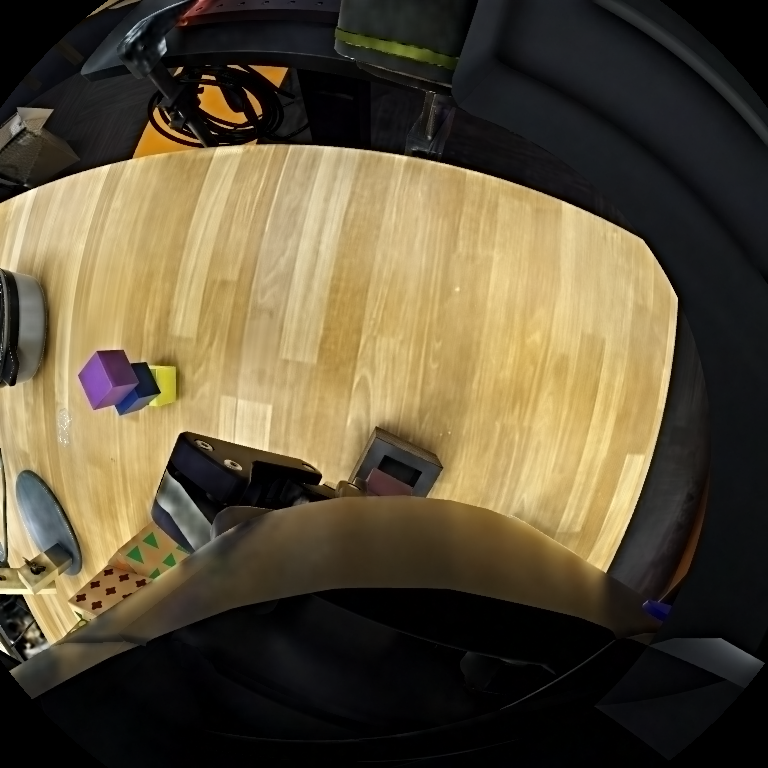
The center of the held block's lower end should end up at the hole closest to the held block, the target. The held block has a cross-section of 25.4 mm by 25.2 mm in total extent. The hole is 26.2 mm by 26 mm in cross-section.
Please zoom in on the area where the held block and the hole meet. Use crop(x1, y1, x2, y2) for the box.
crop(330, 410, 460, 540)
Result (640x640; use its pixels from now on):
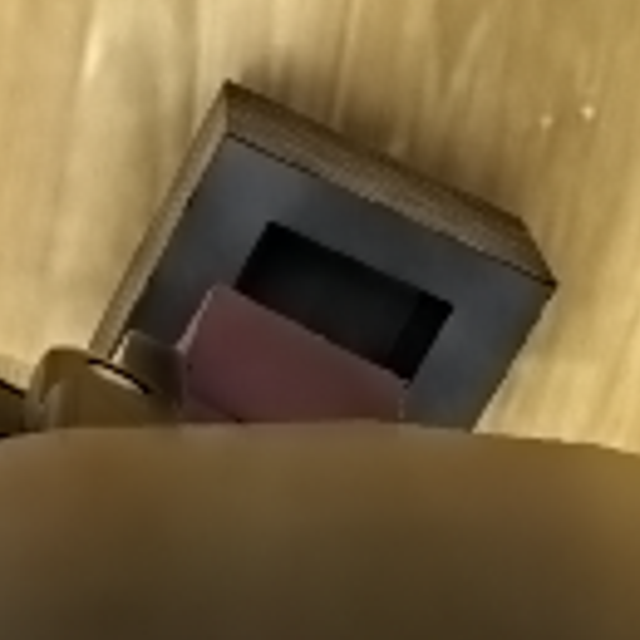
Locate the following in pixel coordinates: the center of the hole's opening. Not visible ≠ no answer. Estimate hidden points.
[315, 349]
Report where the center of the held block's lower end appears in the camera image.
[262, 408]
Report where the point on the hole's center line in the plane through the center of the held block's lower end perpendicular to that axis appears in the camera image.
[320, 390]
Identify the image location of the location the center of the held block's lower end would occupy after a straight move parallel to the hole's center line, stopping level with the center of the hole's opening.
[260, 367]
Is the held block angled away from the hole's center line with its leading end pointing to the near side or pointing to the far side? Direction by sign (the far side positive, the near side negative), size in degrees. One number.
-3.8
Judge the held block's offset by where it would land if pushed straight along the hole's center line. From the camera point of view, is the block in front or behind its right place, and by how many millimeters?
Behind, 2 mm
